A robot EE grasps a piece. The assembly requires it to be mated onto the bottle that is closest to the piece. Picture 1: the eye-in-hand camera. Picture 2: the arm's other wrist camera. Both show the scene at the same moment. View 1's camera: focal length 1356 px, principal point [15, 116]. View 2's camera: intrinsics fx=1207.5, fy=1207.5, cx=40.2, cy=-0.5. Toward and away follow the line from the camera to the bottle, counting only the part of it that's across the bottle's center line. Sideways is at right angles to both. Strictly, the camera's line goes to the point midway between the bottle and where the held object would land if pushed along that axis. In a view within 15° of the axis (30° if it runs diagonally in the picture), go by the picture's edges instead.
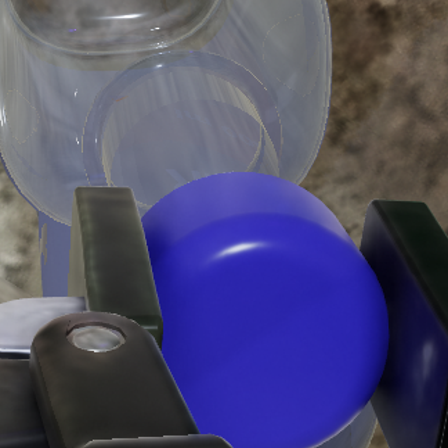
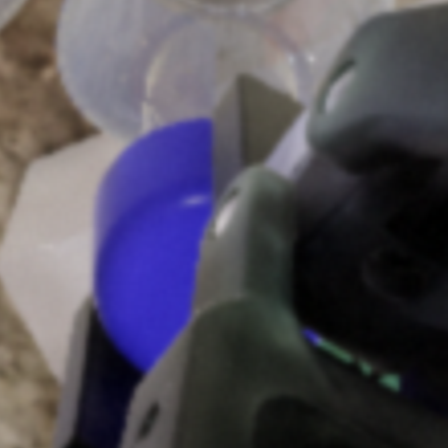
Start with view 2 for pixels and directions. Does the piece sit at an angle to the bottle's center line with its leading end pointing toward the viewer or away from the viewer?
Toward
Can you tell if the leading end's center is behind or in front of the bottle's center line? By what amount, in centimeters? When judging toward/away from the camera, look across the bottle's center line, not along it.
0.0 cm
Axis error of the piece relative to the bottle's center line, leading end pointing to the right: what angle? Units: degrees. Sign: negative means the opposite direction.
-5
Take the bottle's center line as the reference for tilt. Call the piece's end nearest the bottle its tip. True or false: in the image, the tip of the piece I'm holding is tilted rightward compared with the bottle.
False
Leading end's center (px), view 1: [235, 287]
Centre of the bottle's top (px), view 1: [193, 180]
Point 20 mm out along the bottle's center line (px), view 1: [213, 238]
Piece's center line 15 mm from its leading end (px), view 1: [255, 335]
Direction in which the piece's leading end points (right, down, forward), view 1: [-0.01, -0.25, 0.97]
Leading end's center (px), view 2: [205, 219]
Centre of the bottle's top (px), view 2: [220, 126]
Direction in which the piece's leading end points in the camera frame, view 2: [0.05, -0.34, 0.94]
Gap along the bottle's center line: 3.1 cm
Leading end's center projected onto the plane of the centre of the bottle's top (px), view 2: [208, 127]
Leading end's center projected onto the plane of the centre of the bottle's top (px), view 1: [201, 189]
